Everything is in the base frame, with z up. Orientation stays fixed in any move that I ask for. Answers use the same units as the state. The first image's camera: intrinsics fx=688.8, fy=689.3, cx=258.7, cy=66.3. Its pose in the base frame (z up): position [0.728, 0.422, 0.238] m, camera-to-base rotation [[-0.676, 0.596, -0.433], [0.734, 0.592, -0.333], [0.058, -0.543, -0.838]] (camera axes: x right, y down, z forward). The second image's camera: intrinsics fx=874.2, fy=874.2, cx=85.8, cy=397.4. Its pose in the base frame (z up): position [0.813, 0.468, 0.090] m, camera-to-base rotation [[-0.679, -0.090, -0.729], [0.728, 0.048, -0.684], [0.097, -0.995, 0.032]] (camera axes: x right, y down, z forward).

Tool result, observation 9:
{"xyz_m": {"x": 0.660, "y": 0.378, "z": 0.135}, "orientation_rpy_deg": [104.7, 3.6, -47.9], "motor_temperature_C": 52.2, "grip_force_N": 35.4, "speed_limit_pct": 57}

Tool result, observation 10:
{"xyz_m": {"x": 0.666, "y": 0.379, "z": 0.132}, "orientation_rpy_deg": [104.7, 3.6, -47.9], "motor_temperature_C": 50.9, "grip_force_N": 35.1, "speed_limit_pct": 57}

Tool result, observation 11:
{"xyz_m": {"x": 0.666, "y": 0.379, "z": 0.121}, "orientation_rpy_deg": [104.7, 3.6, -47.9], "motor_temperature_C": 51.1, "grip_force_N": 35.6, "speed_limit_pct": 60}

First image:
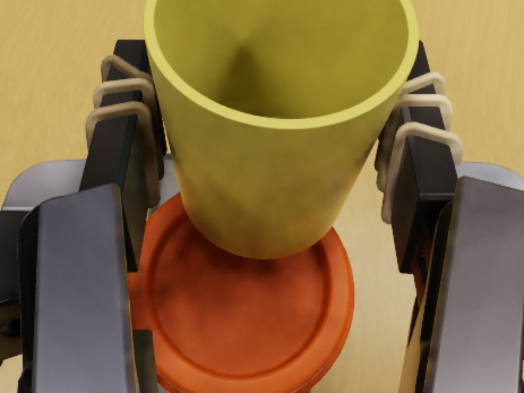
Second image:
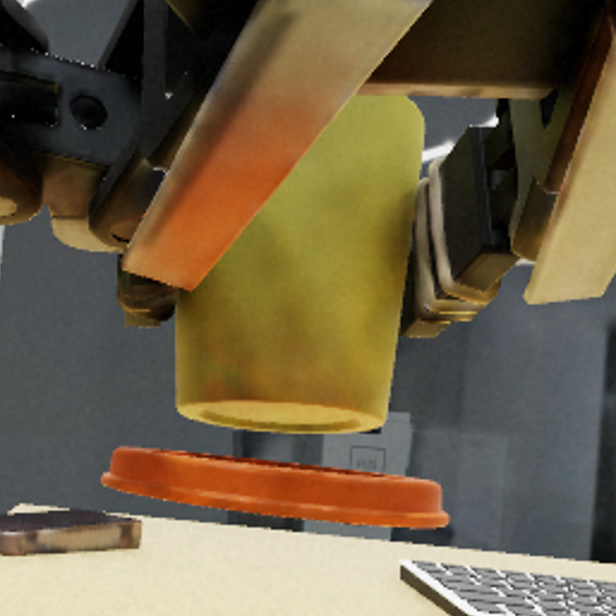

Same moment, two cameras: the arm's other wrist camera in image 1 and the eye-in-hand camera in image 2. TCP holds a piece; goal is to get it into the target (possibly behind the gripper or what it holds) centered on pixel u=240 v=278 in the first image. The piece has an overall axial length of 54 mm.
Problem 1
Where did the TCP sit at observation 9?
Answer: {"x": 0.660, "y": 0.378, "z": 0.135}
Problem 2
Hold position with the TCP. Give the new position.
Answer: {"x": 0.666, "y": 0.379, "z": 0.121}
